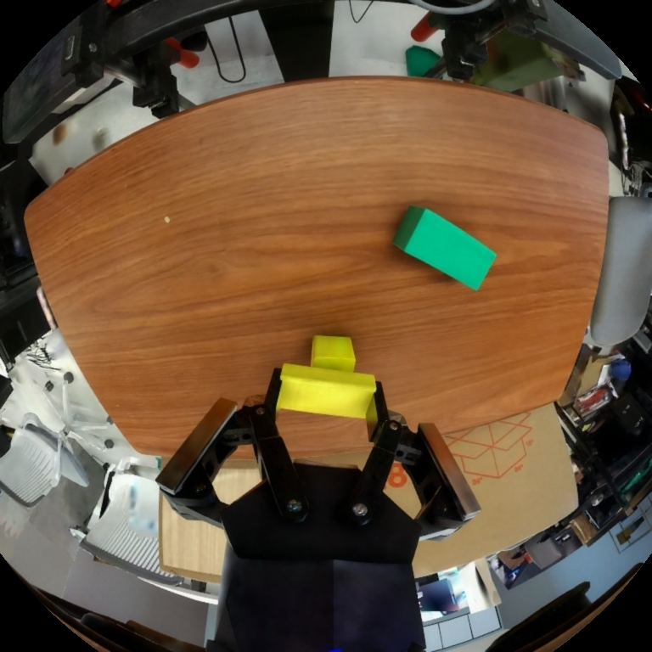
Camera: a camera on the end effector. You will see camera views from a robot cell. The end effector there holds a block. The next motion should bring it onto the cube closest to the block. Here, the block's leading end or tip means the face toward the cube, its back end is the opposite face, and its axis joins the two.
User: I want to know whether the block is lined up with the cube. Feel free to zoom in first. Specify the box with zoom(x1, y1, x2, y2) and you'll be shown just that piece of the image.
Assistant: zoom(280, 290, 440, 450)
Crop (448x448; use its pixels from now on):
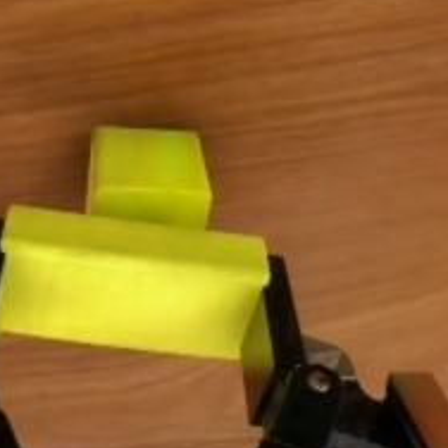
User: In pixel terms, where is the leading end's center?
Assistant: [129, 265]
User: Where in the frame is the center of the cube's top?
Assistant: [147, 238]
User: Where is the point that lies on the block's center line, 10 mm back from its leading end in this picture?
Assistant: [128, 293]
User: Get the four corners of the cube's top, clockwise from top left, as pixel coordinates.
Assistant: [91, 187], [213, 192], [197, 283], [85, 279]
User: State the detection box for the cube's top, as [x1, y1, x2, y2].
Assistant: [85, 187, 213, 283]
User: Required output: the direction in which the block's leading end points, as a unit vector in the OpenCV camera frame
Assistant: [0.03, -0.48, 0.88]
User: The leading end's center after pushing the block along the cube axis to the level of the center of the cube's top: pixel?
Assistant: [128, 246]
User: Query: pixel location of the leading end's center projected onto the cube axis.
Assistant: [148, 256]
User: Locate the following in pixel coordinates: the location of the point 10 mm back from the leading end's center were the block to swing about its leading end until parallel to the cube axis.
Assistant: [130, 292]
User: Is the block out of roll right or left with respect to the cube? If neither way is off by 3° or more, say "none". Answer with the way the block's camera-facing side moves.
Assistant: Right
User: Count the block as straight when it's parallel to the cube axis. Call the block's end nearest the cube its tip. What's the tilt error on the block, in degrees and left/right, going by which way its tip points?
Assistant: 4° right
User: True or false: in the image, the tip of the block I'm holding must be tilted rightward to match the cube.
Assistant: False
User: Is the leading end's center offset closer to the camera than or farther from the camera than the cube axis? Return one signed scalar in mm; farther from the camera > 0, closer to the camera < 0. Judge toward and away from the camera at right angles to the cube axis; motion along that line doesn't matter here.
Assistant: 2.3
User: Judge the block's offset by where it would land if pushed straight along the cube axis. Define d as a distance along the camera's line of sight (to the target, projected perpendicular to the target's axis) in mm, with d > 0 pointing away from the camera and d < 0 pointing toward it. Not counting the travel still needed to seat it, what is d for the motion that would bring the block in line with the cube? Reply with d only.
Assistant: -2.3
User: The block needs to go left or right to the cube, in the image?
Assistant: Right
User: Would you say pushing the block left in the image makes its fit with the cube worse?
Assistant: Yes
